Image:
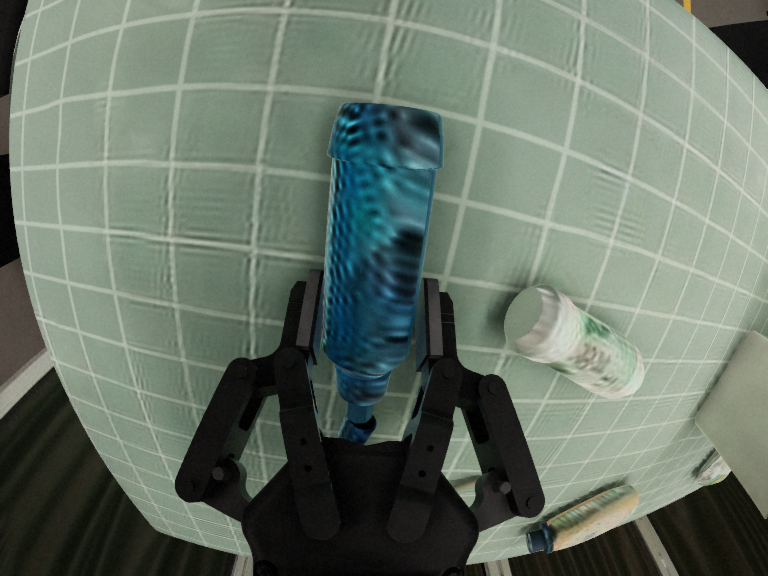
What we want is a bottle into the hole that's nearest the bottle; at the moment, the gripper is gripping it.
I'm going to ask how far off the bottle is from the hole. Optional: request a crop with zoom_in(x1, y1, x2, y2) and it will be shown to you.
zoom_in(320, 330, 440, 450)
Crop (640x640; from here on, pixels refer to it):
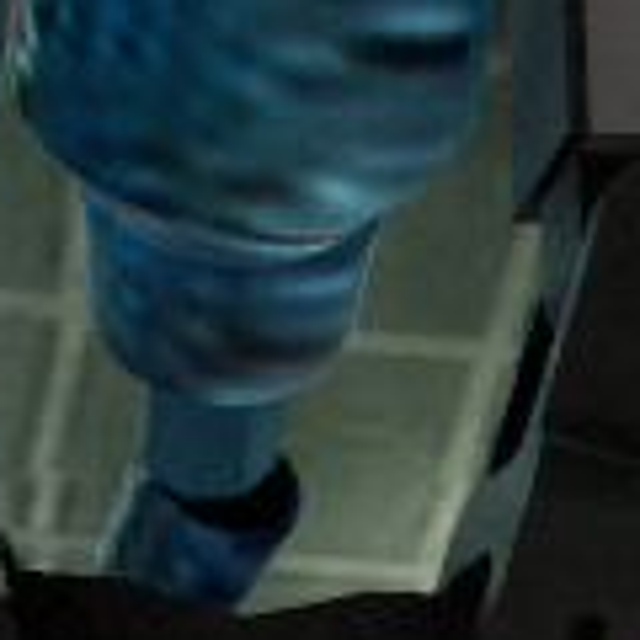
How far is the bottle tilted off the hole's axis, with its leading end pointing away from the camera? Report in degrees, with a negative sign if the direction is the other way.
+9
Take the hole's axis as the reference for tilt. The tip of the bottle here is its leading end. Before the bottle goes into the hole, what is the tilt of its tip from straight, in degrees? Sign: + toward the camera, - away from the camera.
-9°
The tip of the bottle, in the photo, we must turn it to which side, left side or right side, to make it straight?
left
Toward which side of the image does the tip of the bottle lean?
Right
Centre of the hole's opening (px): [223, 472]
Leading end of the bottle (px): [207, 448]
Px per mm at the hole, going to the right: 9.4
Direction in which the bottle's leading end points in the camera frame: [-0.11, 0.88, 0.47]
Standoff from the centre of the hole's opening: 3 mm
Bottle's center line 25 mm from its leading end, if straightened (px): [292, 281]
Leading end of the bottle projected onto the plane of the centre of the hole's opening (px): [197, 467]
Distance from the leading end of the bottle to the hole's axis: 3 mm
